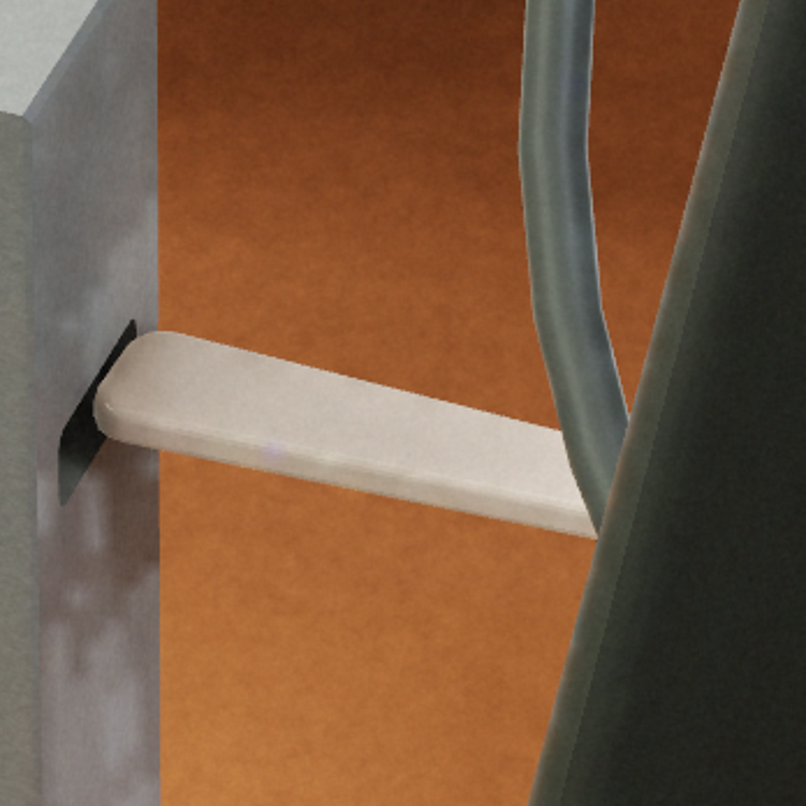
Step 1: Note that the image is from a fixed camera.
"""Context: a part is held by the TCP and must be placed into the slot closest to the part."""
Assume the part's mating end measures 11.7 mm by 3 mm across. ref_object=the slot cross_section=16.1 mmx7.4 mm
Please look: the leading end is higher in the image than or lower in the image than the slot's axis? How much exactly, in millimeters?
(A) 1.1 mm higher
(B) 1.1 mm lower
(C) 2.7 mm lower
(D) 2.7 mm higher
D

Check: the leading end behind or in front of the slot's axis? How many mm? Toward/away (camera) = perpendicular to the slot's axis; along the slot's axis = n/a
0.9 mm behind

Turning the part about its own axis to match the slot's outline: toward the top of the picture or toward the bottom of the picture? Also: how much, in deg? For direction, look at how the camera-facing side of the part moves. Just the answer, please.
2.8° down
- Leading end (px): (111, 378)
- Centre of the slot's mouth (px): (98, 412)
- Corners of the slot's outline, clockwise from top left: (136, 311), (136, 388), (59, 514), (58, 437)
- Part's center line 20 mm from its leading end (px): (362, 436)
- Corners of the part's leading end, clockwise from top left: (138, 323), (138, 355), (84, 433), (83, 401)
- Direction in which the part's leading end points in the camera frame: [-0.91, -0.22, 0.36]
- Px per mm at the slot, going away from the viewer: 3.8
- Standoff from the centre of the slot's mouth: 0.1 mm
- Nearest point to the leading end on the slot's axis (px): (99, 412)
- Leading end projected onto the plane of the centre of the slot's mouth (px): (109, 377)
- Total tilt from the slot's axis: 1.4°
